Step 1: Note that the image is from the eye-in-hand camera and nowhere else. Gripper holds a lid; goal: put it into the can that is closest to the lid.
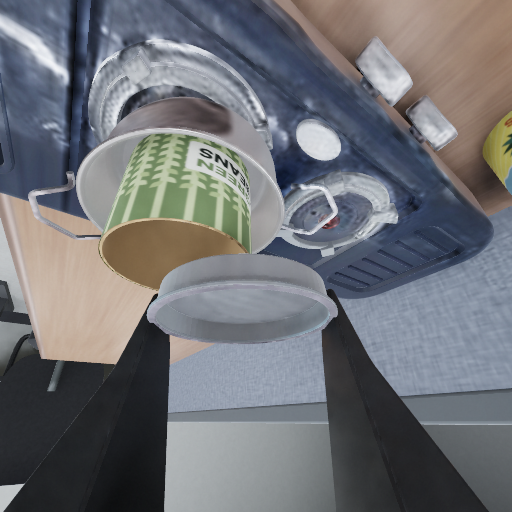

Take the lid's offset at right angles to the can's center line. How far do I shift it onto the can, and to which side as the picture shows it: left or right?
26.1 mm to the left
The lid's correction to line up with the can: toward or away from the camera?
Away
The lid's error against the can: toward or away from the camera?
Toward
